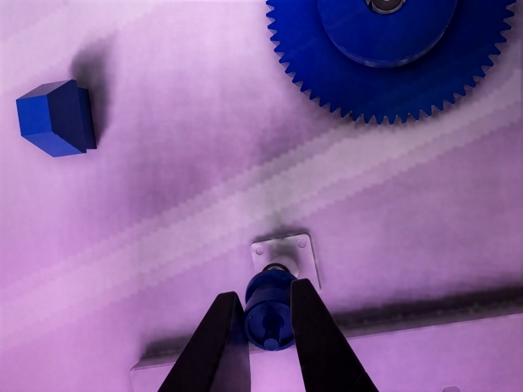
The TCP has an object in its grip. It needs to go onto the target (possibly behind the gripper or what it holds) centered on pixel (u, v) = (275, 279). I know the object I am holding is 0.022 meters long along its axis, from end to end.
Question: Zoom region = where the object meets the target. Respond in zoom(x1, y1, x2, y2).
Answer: zoom(190, 230, 330, 370)
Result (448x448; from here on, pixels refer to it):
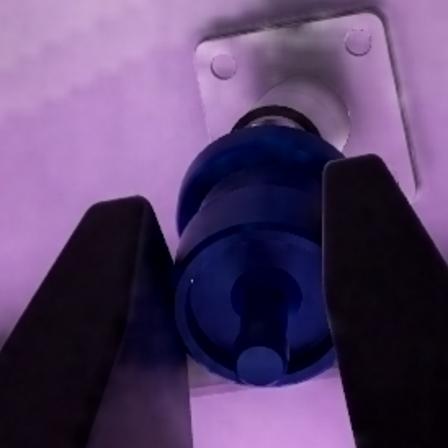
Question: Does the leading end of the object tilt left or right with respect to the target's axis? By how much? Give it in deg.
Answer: left, 7.8 deg
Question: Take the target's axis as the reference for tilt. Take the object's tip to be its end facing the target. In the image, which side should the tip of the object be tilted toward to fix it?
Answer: Right
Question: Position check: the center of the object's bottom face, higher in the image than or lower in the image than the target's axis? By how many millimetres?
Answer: lower, 2.0 mm
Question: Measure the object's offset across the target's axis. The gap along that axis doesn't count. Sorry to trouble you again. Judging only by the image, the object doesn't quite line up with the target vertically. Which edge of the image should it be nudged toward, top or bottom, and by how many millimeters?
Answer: Top, 2.0 mm
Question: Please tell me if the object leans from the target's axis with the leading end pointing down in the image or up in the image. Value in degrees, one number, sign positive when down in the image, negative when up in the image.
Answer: -15.4
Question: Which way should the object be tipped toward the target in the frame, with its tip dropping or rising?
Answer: dropping
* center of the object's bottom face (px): (272, 204)
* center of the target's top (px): (274, 157)
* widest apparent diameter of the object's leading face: 189 px
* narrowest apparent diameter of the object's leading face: 163 px
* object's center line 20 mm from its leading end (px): (262, 348)
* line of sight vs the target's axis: 15.6 deg
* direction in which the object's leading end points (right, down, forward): [0.06, -0.34, 0.94]
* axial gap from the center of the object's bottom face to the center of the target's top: 8.1 mm
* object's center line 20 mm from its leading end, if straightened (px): (220, 272)
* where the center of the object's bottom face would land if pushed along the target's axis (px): (289, 181)
